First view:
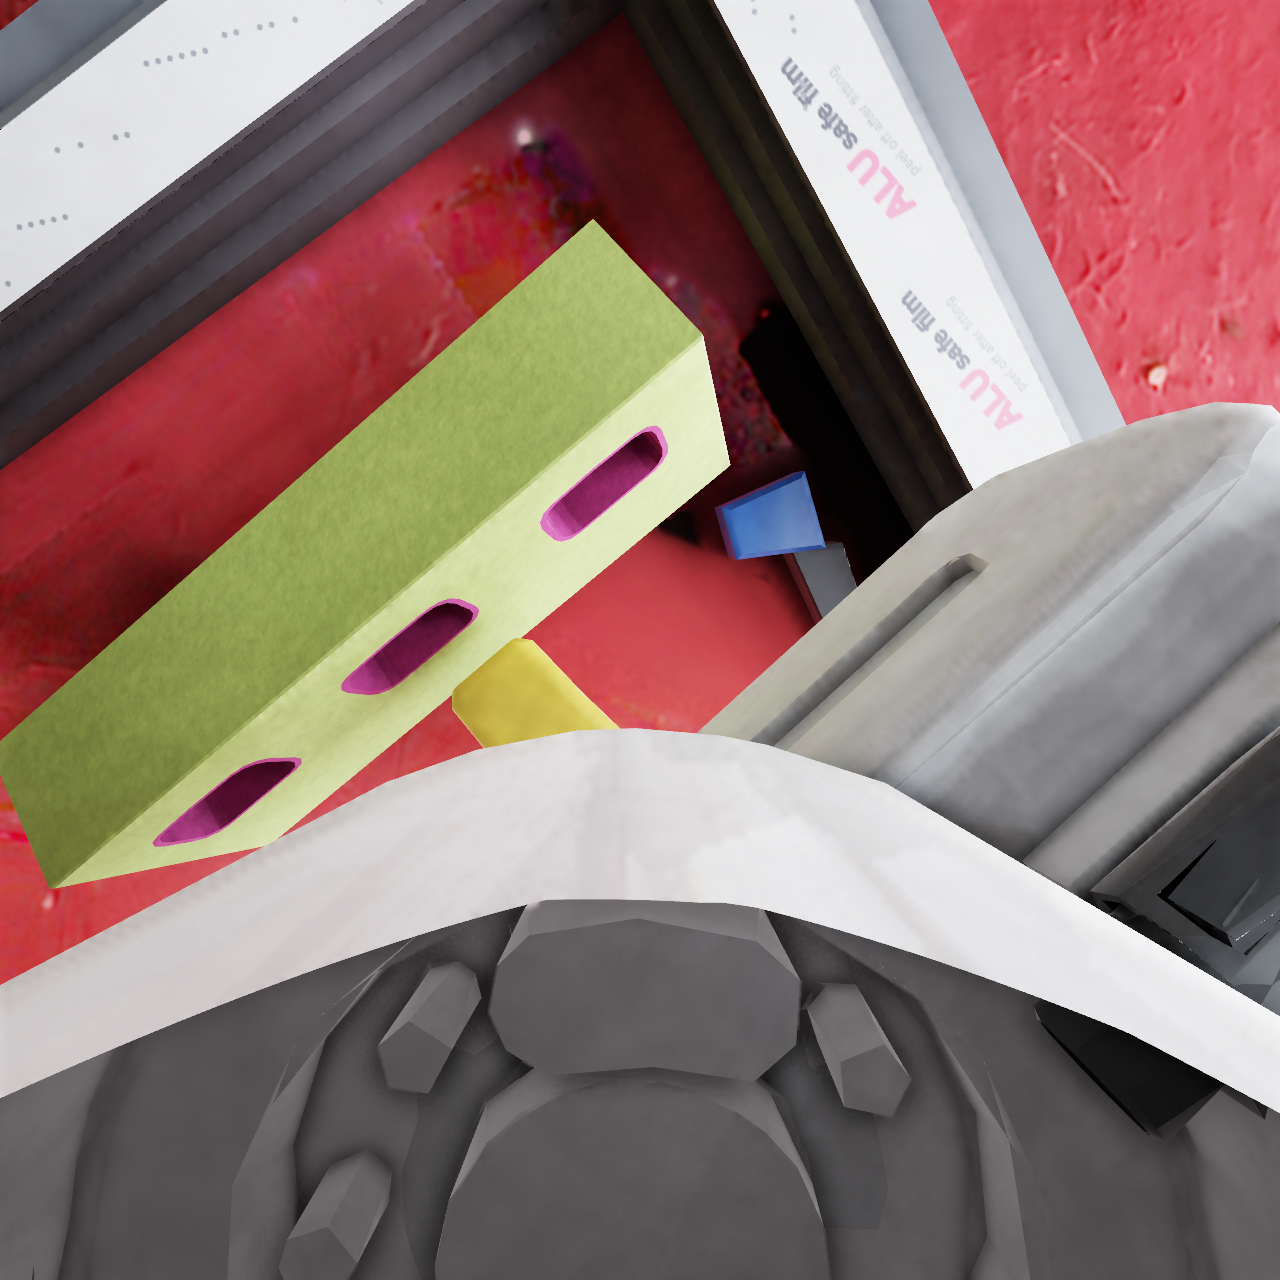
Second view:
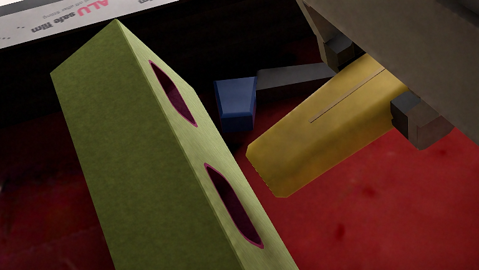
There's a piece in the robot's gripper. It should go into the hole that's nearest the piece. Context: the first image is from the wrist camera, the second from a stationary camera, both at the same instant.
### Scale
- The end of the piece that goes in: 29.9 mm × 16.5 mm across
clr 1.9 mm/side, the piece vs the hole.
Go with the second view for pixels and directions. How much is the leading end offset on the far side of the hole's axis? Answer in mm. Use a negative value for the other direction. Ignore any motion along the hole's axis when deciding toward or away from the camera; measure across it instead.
15
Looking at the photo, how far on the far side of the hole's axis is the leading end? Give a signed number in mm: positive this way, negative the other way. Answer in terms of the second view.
15
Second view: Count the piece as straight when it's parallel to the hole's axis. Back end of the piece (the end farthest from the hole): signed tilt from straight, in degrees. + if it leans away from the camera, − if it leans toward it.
9°
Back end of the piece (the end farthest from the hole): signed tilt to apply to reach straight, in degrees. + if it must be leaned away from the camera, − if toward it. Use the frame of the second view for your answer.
-9°
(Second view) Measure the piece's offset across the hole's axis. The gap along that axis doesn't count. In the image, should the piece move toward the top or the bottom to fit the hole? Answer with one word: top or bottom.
bottom
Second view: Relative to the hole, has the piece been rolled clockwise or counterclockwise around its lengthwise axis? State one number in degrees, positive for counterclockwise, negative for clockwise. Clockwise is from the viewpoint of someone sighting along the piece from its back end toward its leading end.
-13
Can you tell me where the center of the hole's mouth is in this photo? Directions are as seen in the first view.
[412, 648]
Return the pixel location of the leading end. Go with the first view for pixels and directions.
[486, 666]
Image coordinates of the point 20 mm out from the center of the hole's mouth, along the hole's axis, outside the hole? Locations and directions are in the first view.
[453, 711]
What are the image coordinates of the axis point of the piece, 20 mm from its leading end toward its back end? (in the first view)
[536, 723]
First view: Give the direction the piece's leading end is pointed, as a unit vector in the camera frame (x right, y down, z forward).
[-0.67, -0.73, 0.11]
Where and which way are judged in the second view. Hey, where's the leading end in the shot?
[259, 175]
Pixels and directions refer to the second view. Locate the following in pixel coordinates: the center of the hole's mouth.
[233, 204]
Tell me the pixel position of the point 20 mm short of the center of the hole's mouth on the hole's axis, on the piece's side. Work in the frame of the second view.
[276, 172]
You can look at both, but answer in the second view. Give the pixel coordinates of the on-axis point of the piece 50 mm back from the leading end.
[362, 102]
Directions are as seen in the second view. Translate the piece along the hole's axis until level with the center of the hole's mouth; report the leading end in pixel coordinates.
[235, 193]
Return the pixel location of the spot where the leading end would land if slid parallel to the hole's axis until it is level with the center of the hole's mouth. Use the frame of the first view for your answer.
[462, 631]
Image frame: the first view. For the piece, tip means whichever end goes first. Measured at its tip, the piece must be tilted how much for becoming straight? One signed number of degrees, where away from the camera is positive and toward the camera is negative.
+7°
